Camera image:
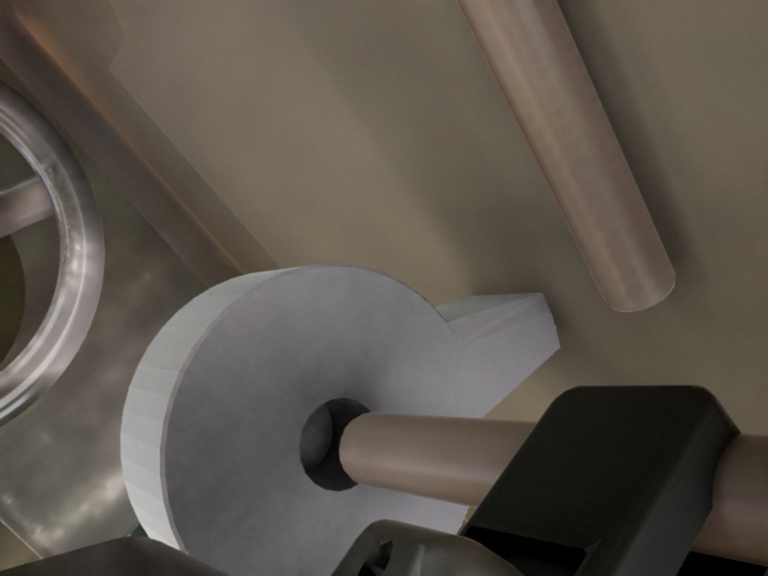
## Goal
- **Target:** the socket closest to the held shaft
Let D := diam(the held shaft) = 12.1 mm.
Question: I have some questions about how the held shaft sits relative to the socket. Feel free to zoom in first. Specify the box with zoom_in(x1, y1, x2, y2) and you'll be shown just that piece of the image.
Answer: zoom_in(310, 316, 570, 576)
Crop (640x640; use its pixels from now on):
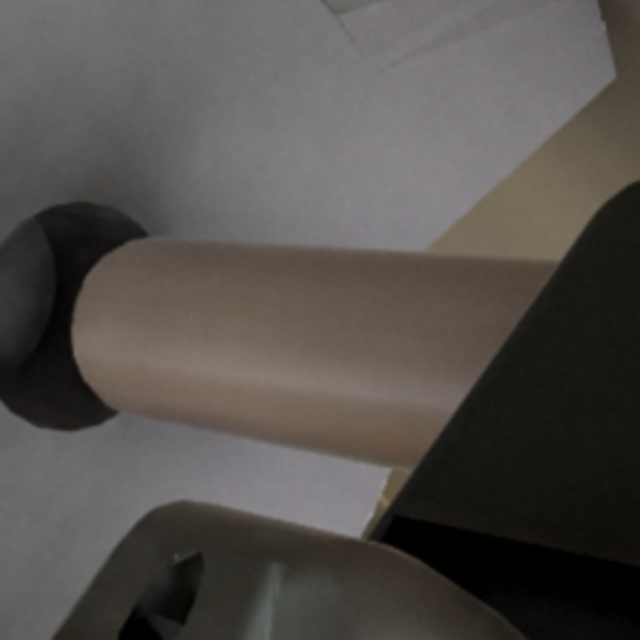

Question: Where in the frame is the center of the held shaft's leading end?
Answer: [143, 326]

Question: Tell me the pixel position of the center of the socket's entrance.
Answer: [75, 316]

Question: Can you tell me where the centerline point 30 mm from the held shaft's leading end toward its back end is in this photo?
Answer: [419, 361]

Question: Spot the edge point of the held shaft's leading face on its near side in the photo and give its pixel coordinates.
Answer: [67, 307]

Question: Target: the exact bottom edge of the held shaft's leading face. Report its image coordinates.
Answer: [124, 416]

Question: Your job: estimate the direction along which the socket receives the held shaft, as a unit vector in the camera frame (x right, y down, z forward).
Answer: [-0.53, 0.04, 0.85]

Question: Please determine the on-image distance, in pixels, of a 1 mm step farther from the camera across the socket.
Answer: 12.3

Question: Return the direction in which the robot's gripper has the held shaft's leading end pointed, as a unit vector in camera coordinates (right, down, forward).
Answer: [-0.53, 0.10, 0.84]

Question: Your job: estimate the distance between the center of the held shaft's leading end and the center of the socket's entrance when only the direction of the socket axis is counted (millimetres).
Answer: 6 mm

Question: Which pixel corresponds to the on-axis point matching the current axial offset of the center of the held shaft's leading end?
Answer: [118, 326]

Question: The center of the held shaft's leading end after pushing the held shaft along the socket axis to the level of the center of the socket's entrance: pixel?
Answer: [100, 315]

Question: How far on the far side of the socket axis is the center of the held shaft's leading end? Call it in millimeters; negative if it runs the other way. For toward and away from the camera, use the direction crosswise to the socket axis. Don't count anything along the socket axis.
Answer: 2

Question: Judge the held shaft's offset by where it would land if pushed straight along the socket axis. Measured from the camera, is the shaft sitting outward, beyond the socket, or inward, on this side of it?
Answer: Outward

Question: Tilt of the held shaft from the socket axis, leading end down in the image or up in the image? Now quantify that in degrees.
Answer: down, 3.3°
